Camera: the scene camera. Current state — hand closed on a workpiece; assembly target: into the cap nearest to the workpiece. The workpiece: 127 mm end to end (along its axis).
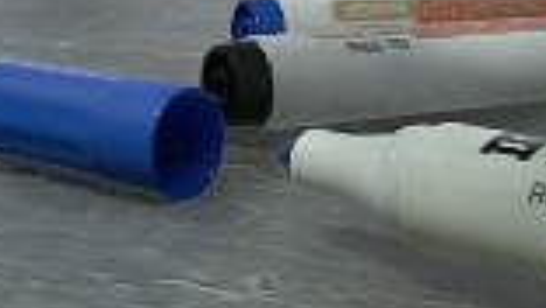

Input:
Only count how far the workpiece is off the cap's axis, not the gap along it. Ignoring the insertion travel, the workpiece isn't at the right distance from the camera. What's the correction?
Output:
Move it farther from the camera.
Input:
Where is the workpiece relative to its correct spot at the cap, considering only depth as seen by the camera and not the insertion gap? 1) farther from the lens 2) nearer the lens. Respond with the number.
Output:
2
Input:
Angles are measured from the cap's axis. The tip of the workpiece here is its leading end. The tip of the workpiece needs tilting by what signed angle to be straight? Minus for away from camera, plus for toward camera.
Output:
+8°
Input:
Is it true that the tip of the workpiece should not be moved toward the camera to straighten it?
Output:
No
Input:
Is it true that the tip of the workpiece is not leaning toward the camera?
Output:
Yes
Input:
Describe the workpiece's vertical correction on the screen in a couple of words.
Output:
Move it down
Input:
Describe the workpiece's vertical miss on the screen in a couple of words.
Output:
Too far up
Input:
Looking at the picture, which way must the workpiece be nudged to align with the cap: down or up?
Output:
Down
